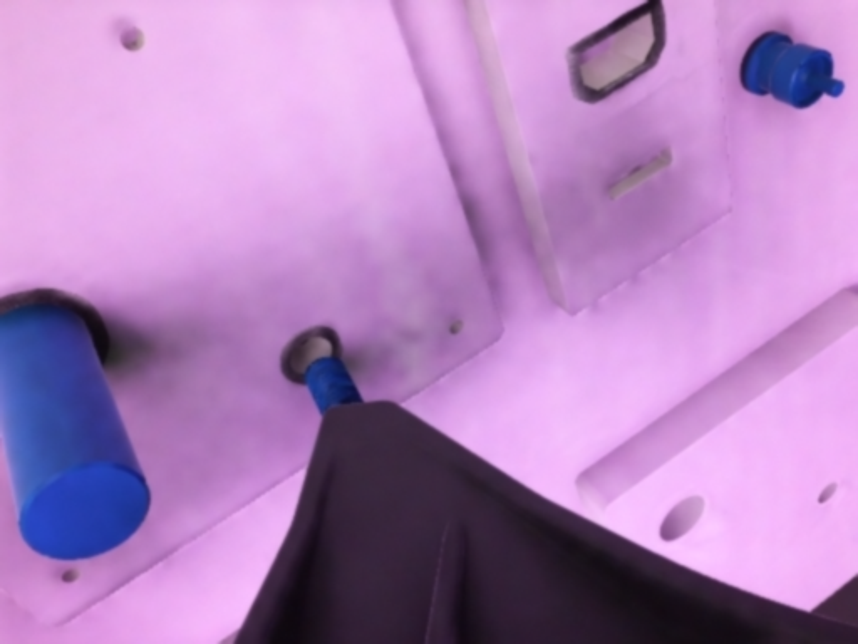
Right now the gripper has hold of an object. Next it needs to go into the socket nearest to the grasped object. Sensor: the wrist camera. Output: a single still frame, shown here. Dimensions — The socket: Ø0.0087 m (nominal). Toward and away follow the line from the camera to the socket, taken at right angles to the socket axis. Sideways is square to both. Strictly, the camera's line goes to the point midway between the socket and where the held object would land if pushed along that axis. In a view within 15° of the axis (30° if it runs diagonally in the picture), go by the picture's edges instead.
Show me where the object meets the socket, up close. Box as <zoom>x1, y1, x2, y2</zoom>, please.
<zoom>220, 270, 390, 440</zoom>
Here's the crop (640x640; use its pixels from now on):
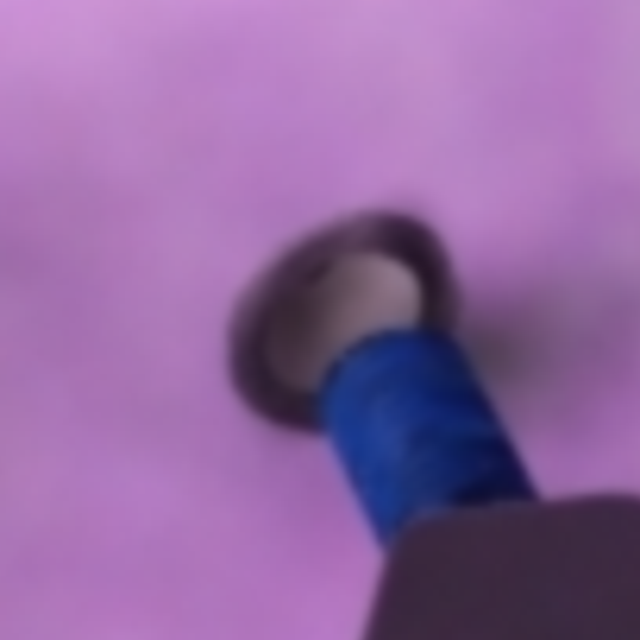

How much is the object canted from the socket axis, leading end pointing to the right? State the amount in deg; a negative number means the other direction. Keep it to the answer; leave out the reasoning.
6

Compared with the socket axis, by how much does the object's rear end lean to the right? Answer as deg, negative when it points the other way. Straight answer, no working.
-6

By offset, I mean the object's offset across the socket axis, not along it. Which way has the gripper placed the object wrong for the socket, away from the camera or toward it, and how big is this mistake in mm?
Away from the camera, 2.2 mm.
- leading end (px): (392, 385)
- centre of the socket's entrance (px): (346, 328)
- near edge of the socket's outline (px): (306, 273)
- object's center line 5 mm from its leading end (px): (421, 443)
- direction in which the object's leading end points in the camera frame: [-0.38, -0.53, 0.75]
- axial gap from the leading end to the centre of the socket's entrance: 3.3 mm
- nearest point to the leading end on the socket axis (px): (370, 361)
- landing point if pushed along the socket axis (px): (368, 352)
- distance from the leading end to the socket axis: 2.2 mm
